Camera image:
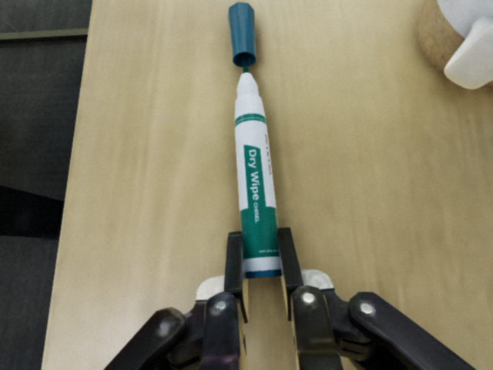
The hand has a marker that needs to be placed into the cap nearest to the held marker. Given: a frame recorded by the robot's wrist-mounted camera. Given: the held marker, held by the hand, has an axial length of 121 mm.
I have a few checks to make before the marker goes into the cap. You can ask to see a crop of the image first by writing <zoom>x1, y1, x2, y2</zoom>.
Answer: <zoom>190, 10, 290, 110</zoom>
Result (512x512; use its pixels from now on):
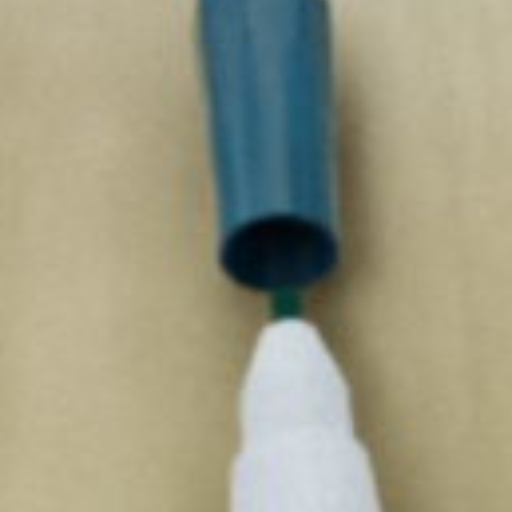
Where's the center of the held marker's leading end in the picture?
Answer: (284, 288)
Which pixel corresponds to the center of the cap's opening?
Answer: (278, 254)
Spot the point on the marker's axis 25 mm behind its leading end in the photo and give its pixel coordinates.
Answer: (300, 473)
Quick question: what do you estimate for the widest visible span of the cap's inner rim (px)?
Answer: 109 px
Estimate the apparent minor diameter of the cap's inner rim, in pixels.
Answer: 71 px
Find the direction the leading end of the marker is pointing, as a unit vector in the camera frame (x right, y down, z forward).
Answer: [-0.07, -0.95, 0.30]
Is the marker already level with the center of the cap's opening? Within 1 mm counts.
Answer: No
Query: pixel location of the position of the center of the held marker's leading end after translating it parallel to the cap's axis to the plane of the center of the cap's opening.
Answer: (281, 242)
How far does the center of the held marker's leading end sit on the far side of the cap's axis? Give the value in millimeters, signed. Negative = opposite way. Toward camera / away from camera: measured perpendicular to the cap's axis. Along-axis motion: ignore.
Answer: -2
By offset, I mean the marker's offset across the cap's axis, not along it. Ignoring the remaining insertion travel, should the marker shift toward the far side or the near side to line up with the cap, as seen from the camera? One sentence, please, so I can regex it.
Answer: It should shift toward the far side.
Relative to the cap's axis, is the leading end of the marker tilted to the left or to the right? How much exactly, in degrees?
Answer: 0°
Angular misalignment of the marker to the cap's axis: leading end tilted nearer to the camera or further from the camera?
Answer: Further
